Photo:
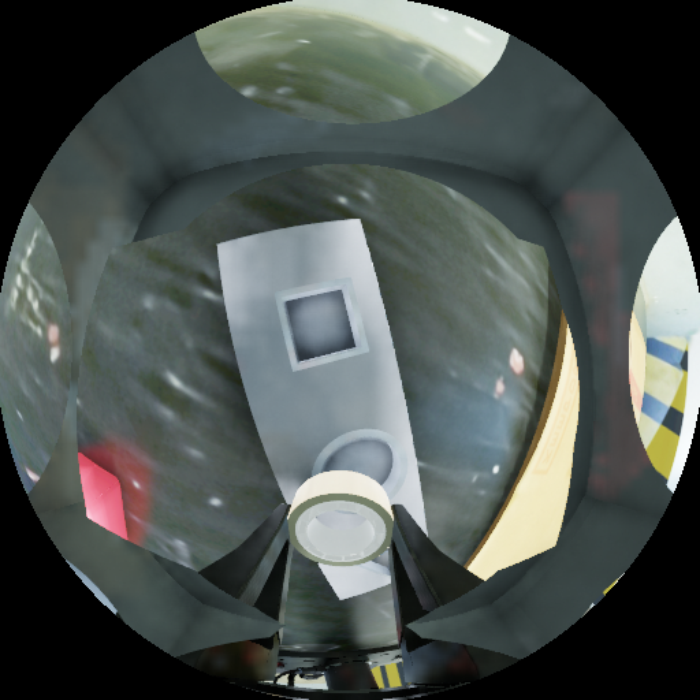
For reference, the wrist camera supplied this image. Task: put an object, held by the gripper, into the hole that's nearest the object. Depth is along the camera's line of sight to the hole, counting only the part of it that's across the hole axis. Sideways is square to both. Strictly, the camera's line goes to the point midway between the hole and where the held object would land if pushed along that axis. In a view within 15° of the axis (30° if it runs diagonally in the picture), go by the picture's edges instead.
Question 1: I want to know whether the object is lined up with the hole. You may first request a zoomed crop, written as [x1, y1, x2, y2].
[230, 380, 440, 590]
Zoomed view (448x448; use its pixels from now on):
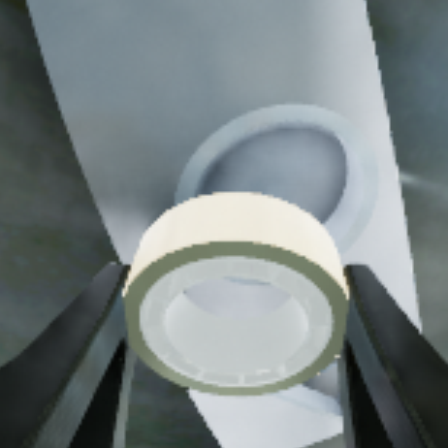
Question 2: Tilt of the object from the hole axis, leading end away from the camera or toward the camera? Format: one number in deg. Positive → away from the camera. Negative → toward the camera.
5
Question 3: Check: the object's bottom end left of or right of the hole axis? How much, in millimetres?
16.2 mm left
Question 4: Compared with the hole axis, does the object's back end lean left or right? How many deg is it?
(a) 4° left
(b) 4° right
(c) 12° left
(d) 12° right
c
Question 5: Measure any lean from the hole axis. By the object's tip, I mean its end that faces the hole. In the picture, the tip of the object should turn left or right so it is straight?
left
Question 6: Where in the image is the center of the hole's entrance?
x=282, y=203
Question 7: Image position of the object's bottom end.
x=237, y=275
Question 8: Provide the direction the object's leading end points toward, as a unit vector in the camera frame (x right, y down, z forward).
[-0.01, 0.01, 1.00]
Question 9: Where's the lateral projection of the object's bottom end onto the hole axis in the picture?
x=308, y=242
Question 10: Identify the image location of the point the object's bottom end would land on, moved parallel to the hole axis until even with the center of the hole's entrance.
x=220, y=231
